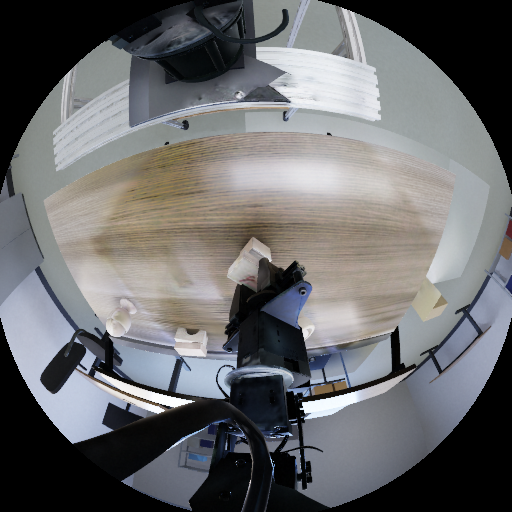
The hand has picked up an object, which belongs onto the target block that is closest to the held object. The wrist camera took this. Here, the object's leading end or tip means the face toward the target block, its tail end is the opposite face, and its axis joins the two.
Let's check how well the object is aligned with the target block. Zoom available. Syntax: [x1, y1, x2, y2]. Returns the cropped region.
[200, 210, 300, 310]
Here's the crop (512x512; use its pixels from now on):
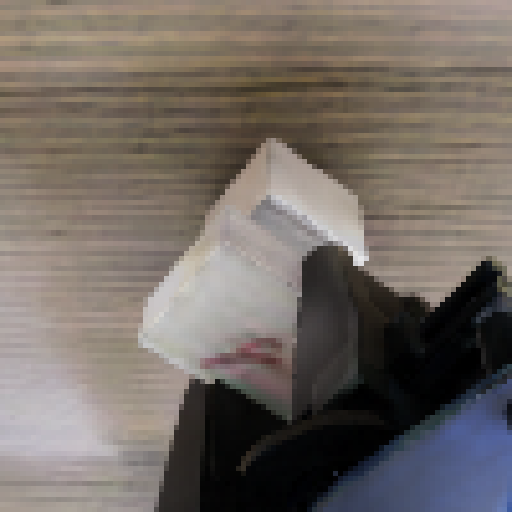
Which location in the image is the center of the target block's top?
(280, 270)
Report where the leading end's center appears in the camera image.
(302, 327)
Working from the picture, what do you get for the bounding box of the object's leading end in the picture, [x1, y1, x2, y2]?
[146, 202, 451, 431]
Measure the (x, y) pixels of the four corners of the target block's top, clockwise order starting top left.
(267, 191), (370, 259), (292, 340), (192, 279)
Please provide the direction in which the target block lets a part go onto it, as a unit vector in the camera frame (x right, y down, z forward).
[0.01, -0.51, 0.86]
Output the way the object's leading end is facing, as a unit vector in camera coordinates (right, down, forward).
[-0.01, -0.49, 0.87]
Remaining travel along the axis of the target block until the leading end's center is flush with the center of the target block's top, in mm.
19.4 mm
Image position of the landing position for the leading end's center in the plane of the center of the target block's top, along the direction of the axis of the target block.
(301, 276)
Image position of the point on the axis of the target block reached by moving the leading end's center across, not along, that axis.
(279, 320)
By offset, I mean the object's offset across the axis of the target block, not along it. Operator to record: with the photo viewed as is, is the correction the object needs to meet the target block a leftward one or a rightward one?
Leftward
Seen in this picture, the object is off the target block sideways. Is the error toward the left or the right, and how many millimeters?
Toward the right, 4.7 mm
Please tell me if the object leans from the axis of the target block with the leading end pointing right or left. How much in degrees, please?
1° left
